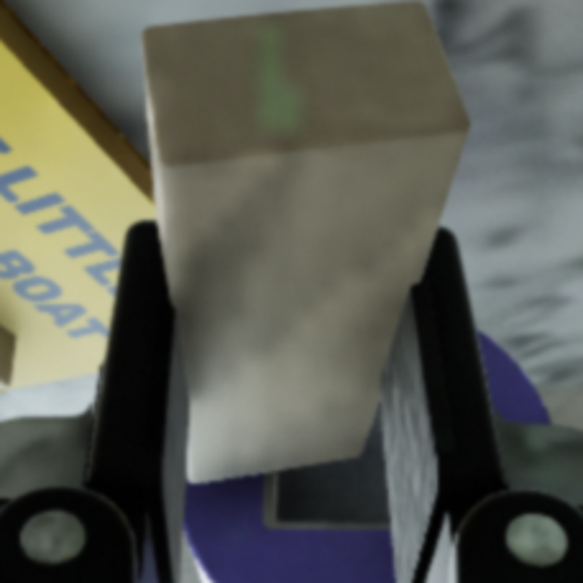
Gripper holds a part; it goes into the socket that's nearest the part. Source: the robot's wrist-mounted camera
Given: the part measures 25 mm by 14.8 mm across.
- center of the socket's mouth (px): [371, 465]
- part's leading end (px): [267, 424]
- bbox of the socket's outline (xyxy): [273, 408, 468, 523]
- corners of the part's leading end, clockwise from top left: [173, 390], [340, 365], [362, 457], [189, 485]
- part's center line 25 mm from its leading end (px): [274, 347]
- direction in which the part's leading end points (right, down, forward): [-0.05, 0.50, 0.87]
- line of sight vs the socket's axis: 20 degrees
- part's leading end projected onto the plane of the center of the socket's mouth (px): [267, 428]
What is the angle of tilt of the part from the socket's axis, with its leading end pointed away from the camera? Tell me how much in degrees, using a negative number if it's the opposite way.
-1
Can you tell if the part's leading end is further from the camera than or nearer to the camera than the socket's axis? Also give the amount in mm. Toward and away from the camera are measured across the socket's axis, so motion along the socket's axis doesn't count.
4.5 mm further
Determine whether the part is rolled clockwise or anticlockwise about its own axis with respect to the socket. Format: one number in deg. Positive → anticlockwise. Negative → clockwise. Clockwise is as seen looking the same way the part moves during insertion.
12
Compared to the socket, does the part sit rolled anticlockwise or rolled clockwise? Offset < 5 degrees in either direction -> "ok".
anticlockwise
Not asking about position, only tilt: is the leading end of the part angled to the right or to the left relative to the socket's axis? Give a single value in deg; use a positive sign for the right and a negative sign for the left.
-3
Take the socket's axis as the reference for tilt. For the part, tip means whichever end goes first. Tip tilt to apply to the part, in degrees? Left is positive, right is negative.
-3°
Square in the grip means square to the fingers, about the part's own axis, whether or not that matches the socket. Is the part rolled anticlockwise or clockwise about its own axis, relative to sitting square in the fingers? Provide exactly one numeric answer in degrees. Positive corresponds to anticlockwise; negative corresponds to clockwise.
11
